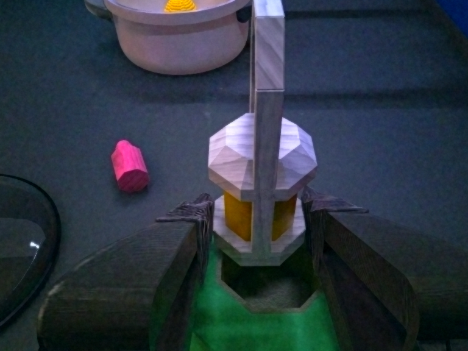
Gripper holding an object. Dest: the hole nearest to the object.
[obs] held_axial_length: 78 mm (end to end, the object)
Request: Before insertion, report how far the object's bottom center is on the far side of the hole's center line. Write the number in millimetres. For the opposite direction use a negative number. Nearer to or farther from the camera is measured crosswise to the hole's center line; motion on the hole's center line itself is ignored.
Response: 6.5
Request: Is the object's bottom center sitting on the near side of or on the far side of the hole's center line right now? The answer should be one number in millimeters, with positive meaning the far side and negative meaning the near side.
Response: 6.5
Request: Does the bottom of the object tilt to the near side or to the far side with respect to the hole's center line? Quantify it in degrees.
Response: near side, 0.8°
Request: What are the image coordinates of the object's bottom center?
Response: (257, 229)
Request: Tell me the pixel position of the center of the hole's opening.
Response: (272, 259)
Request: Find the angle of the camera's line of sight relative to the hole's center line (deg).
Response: 33.1°
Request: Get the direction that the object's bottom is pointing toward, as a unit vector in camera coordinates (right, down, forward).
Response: [0.01, 0.71, 0.70]
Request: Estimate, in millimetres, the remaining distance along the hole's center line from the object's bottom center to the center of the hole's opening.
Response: 8.4 mm
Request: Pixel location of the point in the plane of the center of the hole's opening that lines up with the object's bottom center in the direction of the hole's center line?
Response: (257, 243)
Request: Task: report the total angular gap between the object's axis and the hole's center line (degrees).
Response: 0.9°
